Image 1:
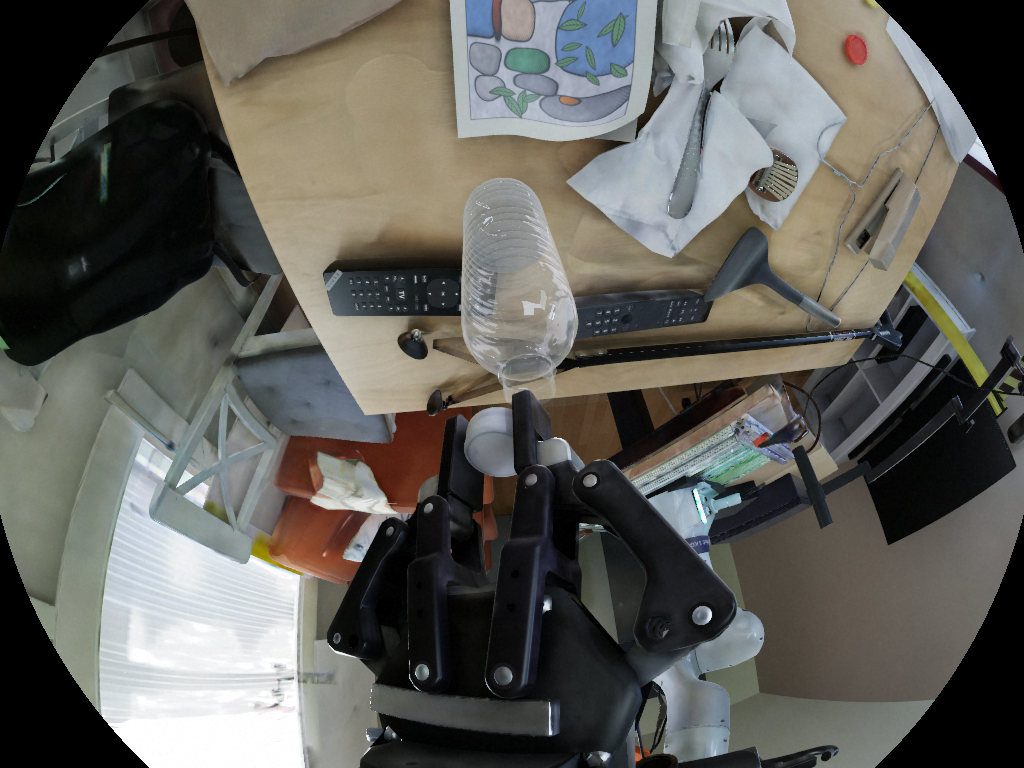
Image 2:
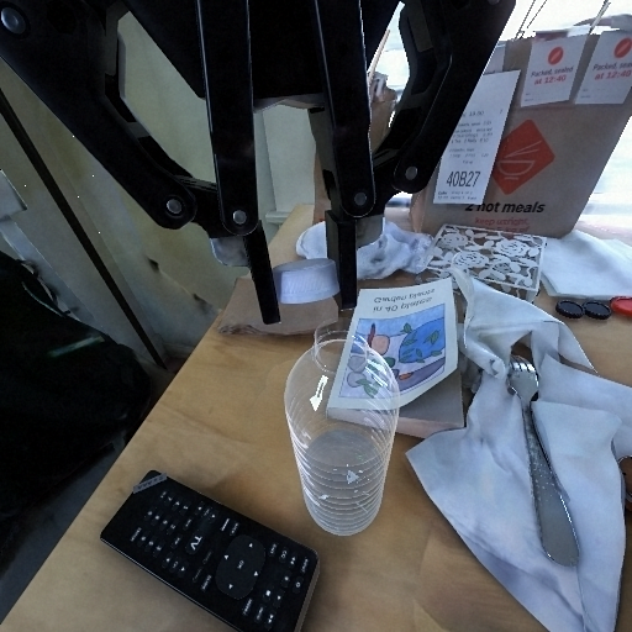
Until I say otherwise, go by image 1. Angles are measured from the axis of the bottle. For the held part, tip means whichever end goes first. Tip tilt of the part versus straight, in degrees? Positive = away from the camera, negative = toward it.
+21°

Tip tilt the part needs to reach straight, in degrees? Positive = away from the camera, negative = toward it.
-21°

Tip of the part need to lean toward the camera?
Yes

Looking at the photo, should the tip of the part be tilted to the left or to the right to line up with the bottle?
To the left.

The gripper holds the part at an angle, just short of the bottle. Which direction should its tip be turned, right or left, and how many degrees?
Left, 9 degrees

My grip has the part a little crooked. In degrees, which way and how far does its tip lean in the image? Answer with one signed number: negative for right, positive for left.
-9°

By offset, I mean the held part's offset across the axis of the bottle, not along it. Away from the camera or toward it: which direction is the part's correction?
Away from the camera.

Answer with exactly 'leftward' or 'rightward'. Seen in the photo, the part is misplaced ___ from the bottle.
leftward
